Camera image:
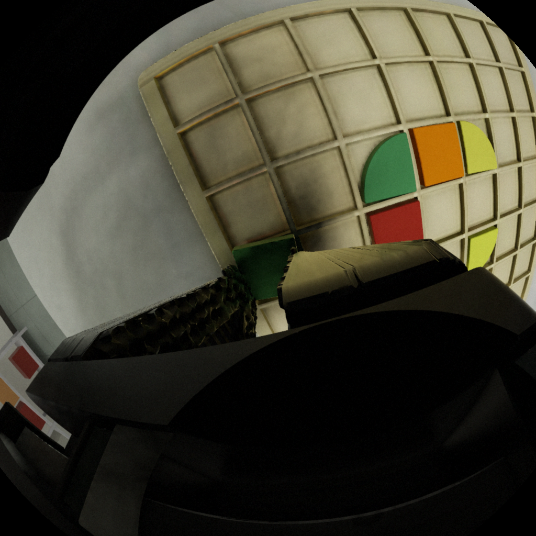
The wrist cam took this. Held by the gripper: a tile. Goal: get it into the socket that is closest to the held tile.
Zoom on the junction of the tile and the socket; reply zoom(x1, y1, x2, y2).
zoom(230, 180, 380, 330)
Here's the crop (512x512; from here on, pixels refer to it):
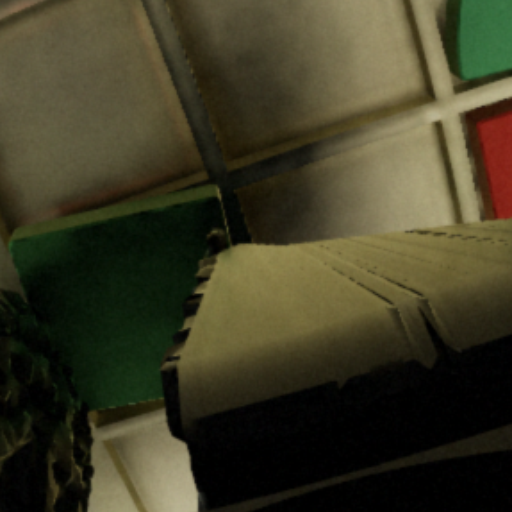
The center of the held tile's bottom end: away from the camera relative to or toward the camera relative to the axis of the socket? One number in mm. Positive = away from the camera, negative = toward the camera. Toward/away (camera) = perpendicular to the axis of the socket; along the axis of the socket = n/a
-4.4
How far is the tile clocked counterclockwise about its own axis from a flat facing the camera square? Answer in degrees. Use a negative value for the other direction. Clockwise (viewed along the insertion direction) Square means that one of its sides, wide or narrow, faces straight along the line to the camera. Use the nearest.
18
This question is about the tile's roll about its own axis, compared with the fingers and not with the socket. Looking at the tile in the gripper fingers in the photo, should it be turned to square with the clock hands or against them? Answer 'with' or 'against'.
against
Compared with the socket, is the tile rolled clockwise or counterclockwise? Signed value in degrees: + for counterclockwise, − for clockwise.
-7
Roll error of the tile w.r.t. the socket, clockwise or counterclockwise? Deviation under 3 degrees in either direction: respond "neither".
clockwise
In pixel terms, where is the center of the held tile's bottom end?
(138, 297)
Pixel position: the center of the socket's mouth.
(150, 322)
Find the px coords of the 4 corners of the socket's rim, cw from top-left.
(13, 266), (215, 195), (279, 373), (95, 429)
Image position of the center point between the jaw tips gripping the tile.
(144, 321)
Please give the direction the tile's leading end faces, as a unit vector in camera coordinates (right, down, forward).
[0.05, -0.46, 0.88]
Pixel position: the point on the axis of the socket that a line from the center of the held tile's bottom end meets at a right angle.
(150, 327)
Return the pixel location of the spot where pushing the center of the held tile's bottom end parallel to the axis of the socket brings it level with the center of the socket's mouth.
(139, 292)
